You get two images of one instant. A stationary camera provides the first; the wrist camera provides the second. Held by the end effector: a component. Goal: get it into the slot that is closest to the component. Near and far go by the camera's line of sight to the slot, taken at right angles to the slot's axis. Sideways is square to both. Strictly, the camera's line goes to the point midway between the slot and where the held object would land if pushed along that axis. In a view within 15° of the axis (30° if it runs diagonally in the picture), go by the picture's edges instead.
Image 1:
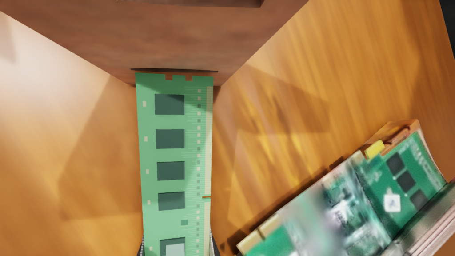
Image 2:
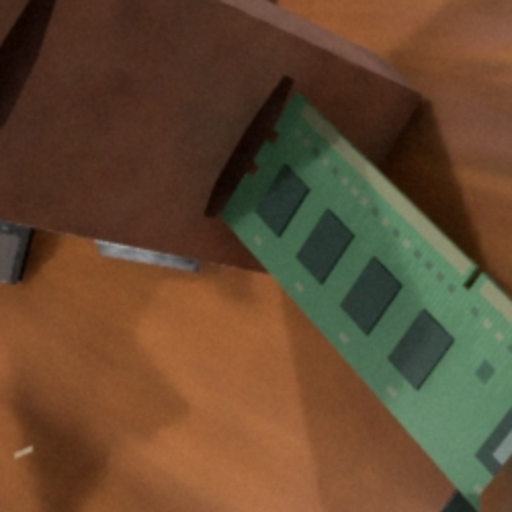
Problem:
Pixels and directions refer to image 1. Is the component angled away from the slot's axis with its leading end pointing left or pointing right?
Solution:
Right
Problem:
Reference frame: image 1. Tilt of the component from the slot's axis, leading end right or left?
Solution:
Right
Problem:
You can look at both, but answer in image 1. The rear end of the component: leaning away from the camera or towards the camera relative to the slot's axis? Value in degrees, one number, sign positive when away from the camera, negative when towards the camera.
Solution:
+9
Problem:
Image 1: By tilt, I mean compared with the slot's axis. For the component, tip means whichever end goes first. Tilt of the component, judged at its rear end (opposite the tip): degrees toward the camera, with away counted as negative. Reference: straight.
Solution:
-9°
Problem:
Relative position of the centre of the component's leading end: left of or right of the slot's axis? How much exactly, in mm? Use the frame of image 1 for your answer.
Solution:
0.1 mm left
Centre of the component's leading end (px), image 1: x=176, y=74
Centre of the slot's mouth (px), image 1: x=176, y=70
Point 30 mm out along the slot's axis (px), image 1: x=179, y=147
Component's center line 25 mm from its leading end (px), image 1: x=176, y=135
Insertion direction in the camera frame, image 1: [-0.02, -1.00, -0.05]
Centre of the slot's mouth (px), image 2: x=248, y=149
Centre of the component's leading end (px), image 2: x=258, y=155
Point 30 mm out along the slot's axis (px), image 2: x=321, y=234
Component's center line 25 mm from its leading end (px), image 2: x=330, y=233
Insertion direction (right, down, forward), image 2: [-0.58, -0.58, 0.57]
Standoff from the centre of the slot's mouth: 1.0 mm
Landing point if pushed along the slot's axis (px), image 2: x=256, y=152
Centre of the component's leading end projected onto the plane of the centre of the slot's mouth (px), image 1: x=175, y=71
